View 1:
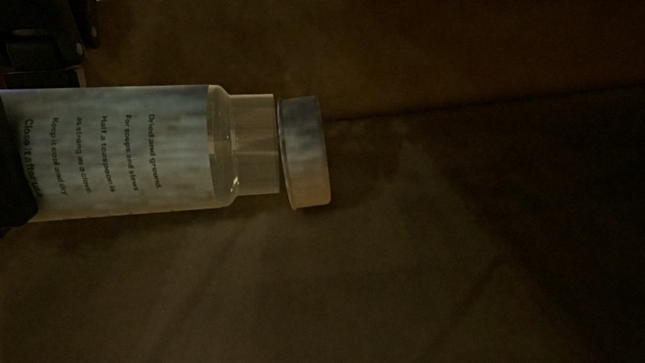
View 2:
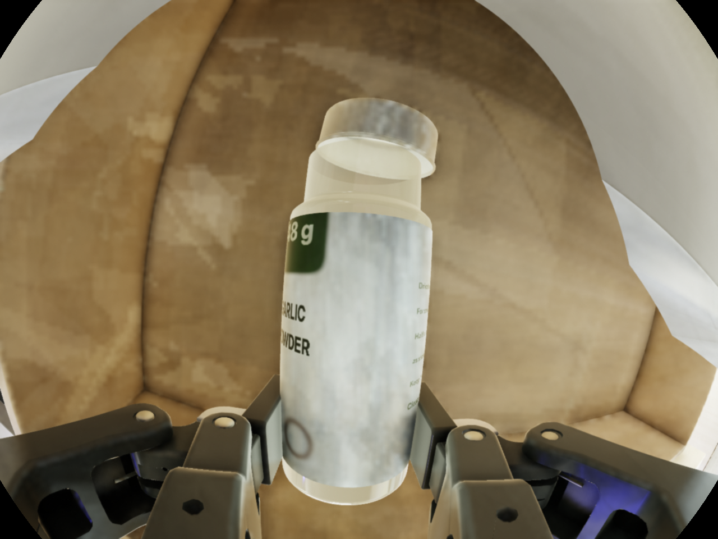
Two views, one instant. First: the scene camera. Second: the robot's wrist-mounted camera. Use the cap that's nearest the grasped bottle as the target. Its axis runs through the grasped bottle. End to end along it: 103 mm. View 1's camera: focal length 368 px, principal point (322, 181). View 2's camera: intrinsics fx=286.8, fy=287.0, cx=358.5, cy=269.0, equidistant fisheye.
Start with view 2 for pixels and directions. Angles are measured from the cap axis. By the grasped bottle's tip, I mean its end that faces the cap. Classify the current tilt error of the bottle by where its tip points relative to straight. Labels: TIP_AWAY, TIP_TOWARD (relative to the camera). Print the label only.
TIP_AWAY
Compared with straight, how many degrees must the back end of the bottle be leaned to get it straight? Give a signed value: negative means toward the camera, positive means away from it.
+6°
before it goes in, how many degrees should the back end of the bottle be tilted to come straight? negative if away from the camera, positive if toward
-6°
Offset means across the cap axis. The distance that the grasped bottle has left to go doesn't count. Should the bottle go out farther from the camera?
Yes
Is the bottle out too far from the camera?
No
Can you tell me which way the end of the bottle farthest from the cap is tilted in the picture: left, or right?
Right
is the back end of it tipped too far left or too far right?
right
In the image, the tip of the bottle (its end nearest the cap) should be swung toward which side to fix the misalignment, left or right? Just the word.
right
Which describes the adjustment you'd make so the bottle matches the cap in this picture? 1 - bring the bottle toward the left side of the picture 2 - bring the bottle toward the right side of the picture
2
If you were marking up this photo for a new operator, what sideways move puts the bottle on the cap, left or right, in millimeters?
Right, 2.8 mm
